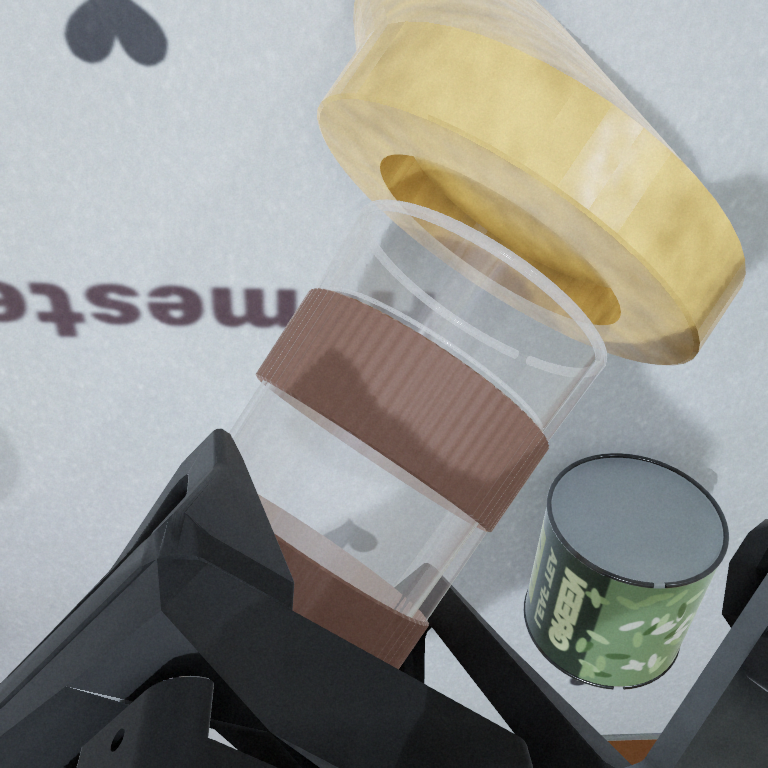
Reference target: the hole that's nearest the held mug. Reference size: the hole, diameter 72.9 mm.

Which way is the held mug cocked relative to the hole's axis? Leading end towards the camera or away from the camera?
away
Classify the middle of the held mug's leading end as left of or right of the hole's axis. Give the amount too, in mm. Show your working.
Leading end at (480, 290), hole at (496, 245)
Gap along the axis ≈ 13.0 mm
Pushed straight in, it lands at (508, 248)
Its miss has a component of 12.3 px right
Scale that way ≈ 3.89 px/mm
Offset = 12.3 / 3.89 = 3.2 mm
Final answer: 3.2 mm right
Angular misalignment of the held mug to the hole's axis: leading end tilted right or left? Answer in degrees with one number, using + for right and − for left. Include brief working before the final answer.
Leading end at (480, 290)
50 mm back along its center line: (370, 455)
If it were straight, that would be at (369, 454)
The difference has a component of 1.3 px right
At about 4.03 px/mm, that's 1.3 / 4.03 = 0.3 mm
Its rear end leans asin(0.3 / 50) = 0° that way
Final answer: 0
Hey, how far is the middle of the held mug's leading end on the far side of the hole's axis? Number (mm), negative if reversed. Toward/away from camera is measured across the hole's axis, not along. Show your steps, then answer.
Leading end at (480, 290), hole at (496, 245)
Gap along the axis ≈ 13.0 mm
Pushed straight in, it lands at (508, 248)
Its miss has a component of 4.7 px towards the camera
Scale that way ≈ 1.03 px/mm
Offset = 4.7 / 1.03 = 4.6 mm
Final answer: -4.6
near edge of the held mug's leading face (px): (510, 248)
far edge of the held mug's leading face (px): (459, 319)
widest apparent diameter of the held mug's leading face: 289 px
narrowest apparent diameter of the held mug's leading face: 87 px
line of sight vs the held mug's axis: 73°
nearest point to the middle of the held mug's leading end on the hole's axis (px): (468, 286)
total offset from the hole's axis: 5.5 mm
